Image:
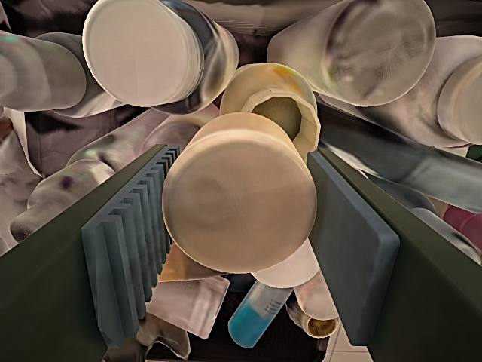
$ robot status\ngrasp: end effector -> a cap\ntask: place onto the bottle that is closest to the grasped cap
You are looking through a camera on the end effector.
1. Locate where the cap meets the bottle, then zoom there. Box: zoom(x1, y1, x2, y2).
zoom(110, 20, 400, 310)
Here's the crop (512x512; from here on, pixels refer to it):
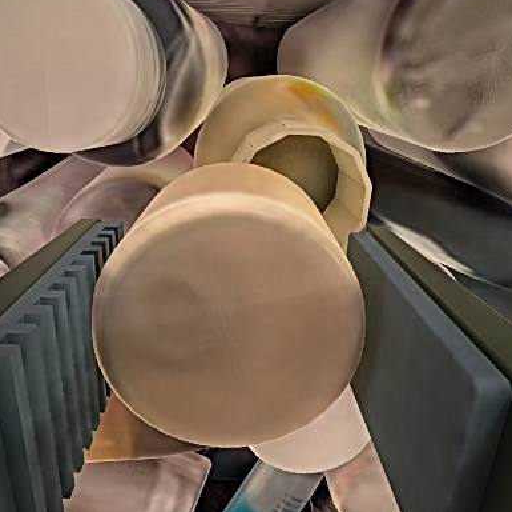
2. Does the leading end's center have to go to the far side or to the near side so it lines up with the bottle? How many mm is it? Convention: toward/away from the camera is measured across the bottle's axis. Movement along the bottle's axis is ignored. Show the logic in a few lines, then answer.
Leading end at [232, 263], bottle at [300, 202]
Gap along the axis ≈ 20.9 mm
Pushed straight on, it lands at [230, 233]
Its miss has a component of 8.2 px to the far side
Scale that way ≈ 4.08 px/mm
Offset = 8.2 / 4.08 = 2.0 mm
=> near side, 2.0 mm
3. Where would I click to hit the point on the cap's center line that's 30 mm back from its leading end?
[231, 332]
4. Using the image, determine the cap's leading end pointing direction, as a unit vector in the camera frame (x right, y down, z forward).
[0.00, -0.37, 0.93]
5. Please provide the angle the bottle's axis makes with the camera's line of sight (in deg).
16°
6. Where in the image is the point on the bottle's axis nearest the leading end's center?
[315, 226]
